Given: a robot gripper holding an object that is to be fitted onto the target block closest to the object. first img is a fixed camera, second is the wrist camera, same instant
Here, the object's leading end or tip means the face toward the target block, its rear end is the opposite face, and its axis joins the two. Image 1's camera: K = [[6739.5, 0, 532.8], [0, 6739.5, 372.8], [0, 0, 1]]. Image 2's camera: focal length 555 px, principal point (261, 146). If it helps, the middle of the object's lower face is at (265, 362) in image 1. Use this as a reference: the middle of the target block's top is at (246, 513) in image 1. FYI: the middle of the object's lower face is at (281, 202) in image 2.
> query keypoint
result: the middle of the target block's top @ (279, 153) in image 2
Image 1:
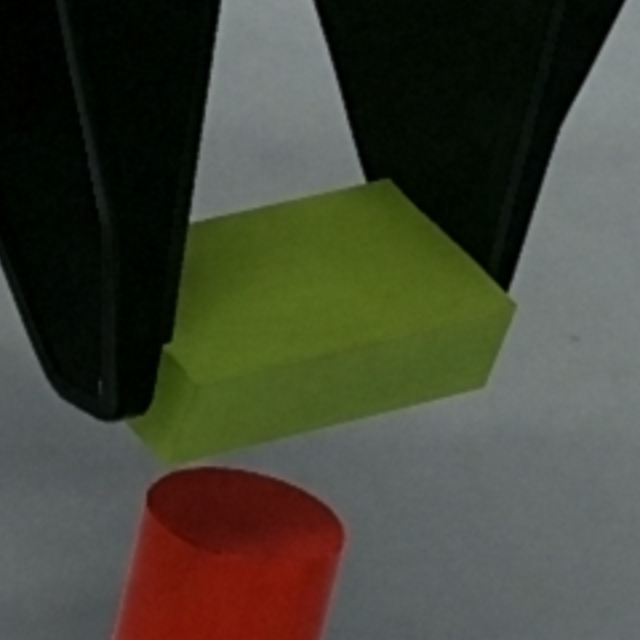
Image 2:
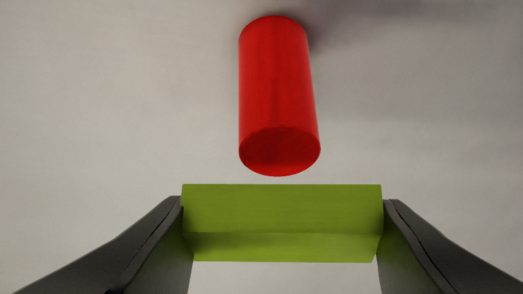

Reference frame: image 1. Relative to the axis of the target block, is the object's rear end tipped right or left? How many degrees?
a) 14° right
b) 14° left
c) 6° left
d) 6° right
d
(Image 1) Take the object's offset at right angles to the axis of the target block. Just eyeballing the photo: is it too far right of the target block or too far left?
It's too far left.
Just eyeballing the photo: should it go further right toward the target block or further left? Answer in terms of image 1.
It should go further right.
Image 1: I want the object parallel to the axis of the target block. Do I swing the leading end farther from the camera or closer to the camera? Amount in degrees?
Closer, 11°
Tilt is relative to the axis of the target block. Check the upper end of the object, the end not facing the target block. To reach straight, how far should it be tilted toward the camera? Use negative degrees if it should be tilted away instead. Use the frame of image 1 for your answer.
-11°
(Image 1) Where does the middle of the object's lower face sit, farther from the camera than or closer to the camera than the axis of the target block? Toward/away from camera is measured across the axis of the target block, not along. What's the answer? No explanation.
Farther
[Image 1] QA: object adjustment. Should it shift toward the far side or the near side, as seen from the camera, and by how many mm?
Near side, 1.4 mm
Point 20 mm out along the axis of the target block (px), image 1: (282, 364)
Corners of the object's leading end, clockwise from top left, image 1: (39, 334), (358, 260), (485, 389), (166, 469)
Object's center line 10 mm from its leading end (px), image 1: (290, 296)
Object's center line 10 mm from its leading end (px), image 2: (281, 237)
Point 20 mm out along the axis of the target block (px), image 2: (283, 209)
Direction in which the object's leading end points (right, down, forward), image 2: [0.02, -0.89, 0.46]
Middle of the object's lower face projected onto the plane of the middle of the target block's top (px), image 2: (278, 148)
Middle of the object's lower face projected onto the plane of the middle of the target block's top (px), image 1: (231, 504)
